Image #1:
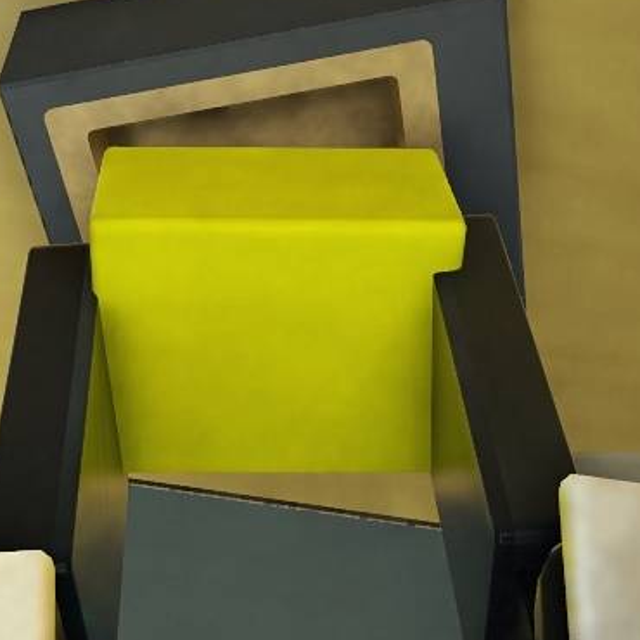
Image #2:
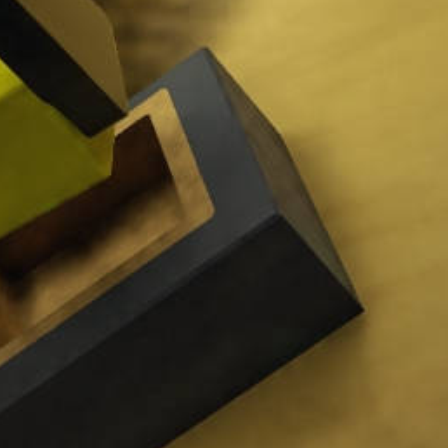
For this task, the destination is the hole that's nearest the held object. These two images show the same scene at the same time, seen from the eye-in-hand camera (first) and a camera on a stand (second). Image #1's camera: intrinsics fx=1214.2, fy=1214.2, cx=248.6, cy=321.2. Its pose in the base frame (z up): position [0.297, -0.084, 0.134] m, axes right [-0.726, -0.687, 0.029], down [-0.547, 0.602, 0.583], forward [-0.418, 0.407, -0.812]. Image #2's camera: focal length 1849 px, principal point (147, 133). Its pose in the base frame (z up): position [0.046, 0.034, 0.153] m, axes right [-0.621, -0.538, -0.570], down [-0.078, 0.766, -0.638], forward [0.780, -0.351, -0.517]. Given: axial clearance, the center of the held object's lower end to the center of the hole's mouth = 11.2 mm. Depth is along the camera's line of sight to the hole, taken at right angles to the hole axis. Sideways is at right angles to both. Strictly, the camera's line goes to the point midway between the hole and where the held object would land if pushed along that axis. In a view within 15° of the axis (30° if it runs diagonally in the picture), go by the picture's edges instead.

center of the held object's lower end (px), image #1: (267, 267)
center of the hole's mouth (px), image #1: (262, 214)
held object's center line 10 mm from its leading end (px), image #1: (271, 316)
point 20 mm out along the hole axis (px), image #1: (270, 322)
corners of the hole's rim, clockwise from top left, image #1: (85, 131), (397, 74), (423, 290), (145, 337)
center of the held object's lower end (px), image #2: (22, 175)
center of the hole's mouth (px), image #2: (72, 229)
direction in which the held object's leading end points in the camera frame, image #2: [0.58, 0.70, 0.43]
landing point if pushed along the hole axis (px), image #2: (72, 227)
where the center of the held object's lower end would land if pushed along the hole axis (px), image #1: (263, 210)
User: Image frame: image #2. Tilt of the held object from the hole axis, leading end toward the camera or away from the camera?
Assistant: toward
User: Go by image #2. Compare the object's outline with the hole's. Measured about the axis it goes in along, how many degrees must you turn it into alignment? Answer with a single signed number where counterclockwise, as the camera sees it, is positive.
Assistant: +12 degrees
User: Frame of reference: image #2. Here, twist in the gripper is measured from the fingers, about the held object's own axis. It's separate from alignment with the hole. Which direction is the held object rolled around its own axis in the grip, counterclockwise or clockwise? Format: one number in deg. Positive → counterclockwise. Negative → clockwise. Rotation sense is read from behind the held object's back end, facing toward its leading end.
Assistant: -5
